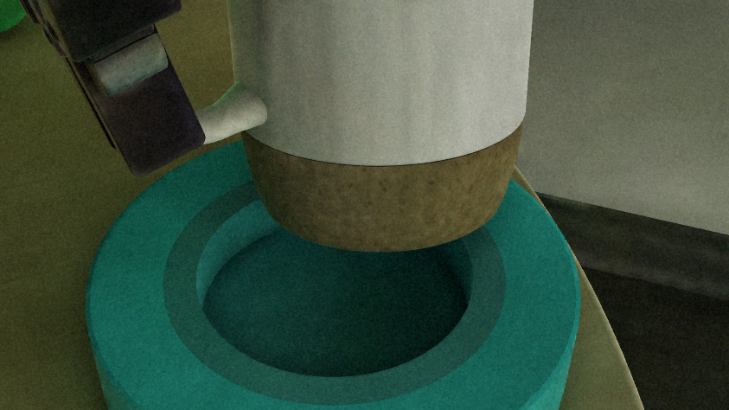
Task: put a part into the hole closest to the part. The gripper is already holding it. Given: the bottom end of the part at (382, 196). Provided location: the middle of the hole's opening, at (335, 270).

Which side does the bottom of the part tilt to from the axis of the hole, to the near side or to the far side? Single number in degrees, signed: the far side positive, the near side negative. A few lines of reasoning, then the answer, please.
If it were straight, the part would be seen about 50° from end-on
It's seen about 63° from end-on
Its back end leans 63 - 50 = 13° to the far side, so its bottom points to the near side
Answer: -13

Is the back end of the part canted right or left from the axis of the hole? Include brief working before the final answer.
Bottom at (382, 196)
50 mm back along its center line: (380, 43)
If it were straight, that would be at (386, 61)
The difference has a component of 5.2 px left
At about 3.47 px/mm, that's 5.2 / 3.47 = 1.5 mm
Its back end leans asin(1.5 / 50) = 2° that way, so its bottom points right
Answer: left

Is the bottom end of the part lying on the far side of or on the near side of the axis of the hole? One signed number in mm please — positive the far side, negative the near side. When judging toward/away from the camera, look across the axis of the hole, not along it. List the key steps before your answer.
Bottom at (382, 196), hole at (335, 270)
Gap along the axis ≈ 9.8 mm
Pushed straight in, it lands at (381, 219)
Its miss has a component of 51.2 px to the far side
Scale that way ≈ 2.16 px/mm
Offset = 51.2 / 2.16 = 23.7 mm
Answer: 23.7

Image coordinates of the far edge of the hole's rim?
(338, 183)

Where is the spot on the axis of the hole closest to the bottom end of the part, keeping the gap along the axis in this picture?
(335, 247)

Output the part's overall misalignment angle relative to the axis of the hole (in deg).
14
